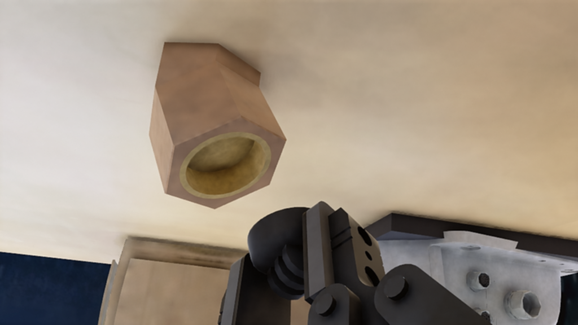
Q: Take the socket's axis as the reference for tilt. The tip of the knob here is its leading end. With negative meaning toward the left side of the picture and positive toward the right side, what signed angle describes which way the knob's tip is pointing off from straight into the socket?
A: +7°
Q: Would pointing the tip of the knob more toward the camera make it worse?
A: No
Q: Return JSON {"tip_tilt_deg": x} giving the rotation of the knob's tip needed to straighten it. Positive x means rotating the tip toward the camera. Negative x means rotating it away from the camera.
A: {"tip_tilt_deg": 2}
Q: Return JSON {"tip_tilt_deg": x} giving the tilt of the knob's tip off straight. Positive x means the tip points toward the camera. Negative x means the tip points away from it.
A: {"tip_tilt_deg": -2}
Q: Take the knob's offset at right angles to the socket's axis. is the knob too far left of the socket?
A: no
